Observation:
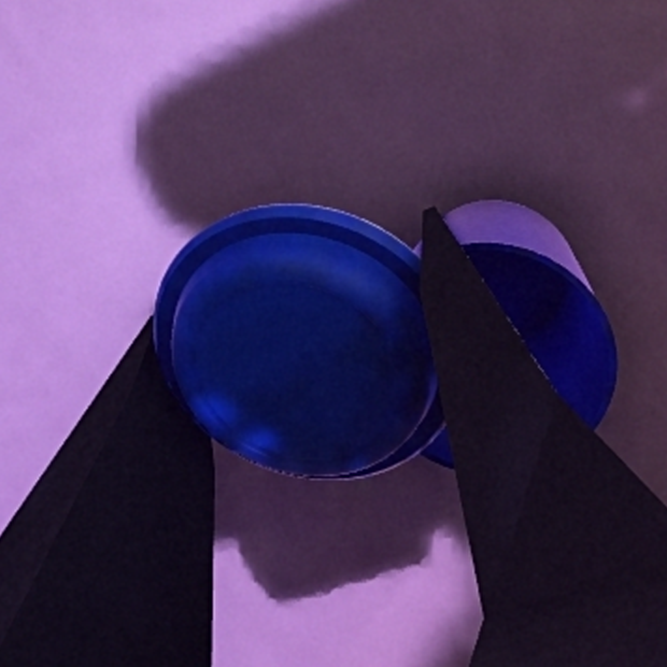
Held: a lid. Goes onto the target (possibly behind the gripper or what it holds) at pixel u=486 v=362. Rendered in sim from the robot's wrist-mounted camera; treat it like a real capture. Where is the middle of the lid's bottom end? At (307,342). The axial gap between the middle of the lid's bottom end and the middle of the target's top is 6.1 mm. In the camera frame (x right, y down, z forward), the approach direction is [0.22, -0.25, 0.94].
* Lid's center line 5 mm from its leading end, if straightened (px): (299,358)
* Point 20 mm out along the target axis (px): (481,435)
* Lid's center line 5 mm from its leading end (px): (298,365)
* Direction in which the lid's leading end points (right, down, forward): [0.24, -0.43, 0.87]
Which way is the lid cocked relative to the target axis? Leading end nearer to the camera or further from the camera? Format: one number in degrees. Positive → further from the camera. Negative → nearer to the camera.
-11
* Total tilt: 11 deg
